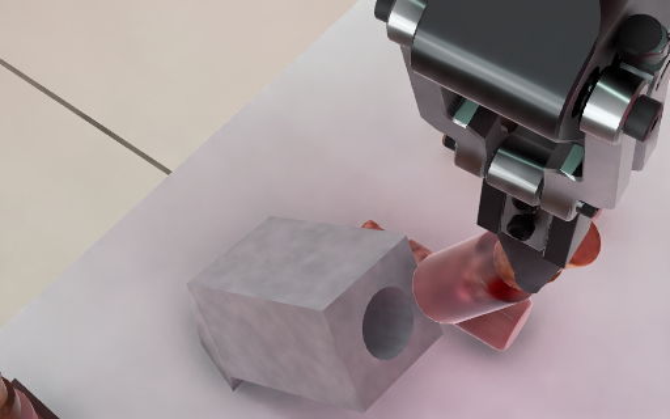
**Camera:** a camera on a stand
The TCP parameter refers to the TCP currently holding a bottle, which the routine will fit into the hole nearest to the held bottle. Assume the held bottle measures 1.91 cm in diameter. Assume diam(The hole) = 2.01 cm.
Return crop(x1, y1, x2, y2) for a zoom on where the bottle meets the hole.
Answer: crop(300, 130, 570, 400)
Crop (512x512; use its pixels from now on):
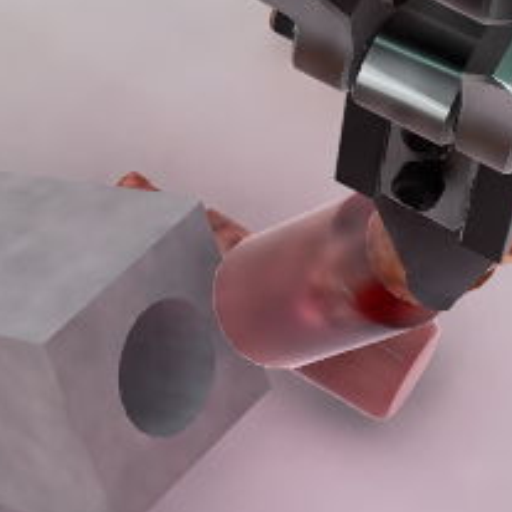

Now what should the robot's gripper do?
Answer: Tilt the bottle's back end 16 deg toward the bottom of the picture and 21 deg to the far side, pivoting on its leading end. Move the bottle 11.3 mm toward the bottom of the picture. Then slide it straight in.

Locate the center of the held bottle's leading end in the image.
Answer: [267, 304]

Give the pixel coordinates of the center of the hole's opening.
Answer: [168, 367]

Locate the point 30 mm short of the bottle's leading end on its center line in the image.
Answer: [386, 256]

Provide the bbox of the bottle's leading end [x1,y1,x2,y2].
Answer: [209, 238, 323, 370]

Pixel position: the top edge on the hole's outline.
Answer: [180, 297]

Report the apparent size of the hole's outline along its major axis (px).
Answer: 141 px

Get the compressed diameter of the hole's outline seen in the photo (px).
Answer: 95 px

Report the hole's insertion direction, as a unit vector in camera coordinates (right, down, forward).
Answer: [-0.69, -0.08, 0.72]

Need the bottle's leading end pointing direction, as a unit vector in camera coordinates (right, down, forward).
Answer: [-0.43, 0.26, 0.87]

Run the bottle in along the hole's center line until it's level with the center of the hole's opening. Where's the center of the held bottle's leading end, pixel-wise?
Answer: [182, 289]

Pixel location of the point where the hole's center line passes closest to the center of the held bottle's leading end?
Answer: [252, 384]
